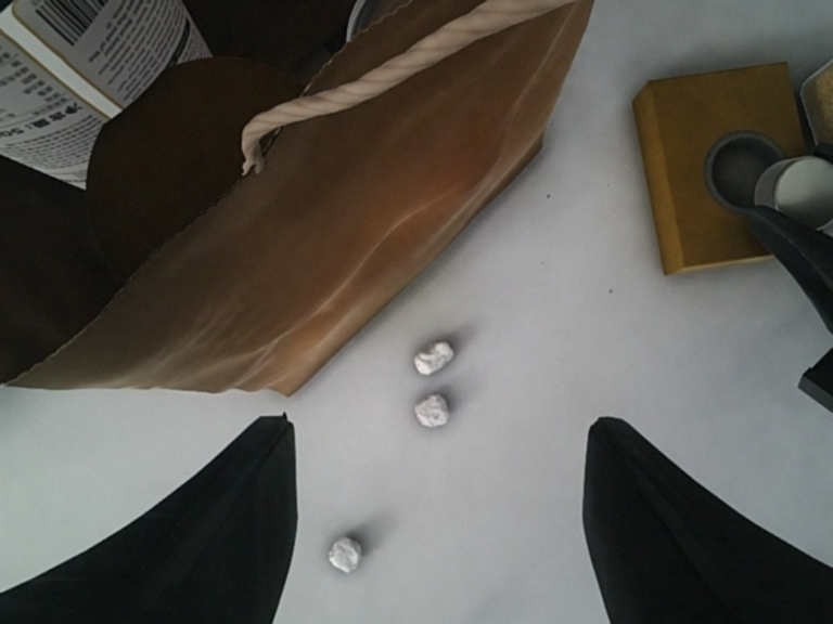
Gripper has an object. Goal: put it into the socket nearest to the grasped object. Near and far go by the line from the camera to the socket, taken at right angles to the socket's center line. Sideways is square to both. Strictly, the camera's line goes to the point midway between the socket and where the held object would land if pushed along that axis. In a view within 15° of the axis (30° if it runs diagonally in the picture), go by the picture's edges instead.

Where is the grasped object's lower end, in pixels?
(788, 197)
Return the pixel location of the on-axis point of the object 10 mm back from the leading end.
(801, 195)
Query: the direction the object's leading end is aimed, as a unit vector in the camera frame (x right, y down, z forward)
[-0.11, -0.08, 0.99]
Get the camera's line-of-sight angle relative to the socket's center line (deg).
31
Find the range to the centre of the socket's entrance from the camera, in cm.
41.8 cm
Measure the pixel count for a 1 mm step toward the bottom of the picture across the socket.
1.8
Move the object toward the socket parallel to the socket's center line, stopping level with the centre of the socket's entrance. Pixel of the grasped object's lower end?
(781, 200)
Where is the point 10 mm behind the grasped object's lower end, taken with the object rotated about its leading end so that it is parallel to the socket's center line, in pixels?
(799, 192)
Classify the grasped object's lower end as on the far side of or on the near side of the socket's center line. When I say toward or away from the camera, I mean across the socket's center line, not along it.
Far side
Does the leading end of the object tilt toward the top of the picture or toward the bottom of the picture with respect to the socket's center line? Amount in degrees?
12° up
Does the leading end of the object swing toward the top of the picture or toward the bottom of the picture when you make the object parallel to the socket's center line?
Down
